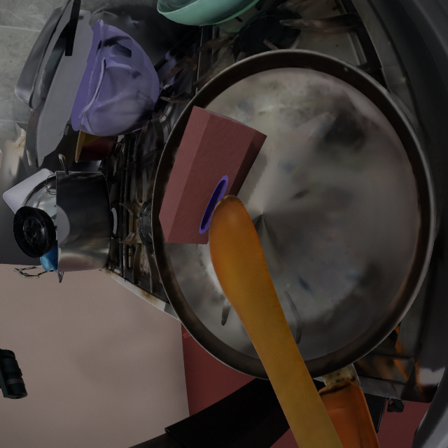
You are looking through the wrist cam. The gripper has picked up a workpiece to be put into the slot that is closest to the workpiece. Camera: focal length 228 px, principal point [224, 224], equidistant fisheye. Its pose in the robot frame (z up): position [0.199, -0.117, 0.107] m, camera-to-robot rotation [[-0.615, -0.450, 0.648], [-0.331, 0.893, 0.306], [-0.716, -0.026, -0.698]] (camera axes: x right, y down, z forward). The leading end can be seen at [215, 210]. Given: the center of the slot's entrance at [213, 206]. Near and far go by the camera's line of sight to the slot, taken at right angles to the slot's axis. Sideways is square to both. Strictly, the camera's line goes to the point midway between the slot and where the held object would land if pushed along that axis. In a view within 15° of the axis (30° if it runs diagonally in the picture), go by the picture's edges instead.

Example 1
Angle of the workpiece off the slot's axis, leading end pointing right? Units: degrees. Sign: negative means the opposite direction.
5
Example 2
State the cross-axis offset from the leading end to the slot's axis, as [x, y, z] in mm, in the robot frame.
[0.0, -1.4, 1.0]
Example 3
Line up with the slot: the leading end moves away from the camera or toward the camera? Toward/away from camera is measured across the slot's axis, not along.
Toward
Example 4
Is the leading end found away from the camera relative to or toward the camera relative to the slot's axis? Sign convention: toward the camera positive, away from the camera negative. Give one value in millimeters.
-2
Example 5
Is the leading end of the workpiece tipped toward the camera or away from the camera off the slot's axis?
Away
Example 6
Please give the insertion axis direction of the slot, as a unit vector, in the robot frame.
[0.96, -0.18, -0.21]
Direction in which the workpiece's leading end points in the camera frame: [-0.25, -0.54, 0.81]
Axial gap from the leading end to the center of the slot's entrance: 3 mm
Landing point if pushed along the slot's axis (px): [213, 208]
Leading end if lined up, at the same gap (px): [214, 208]
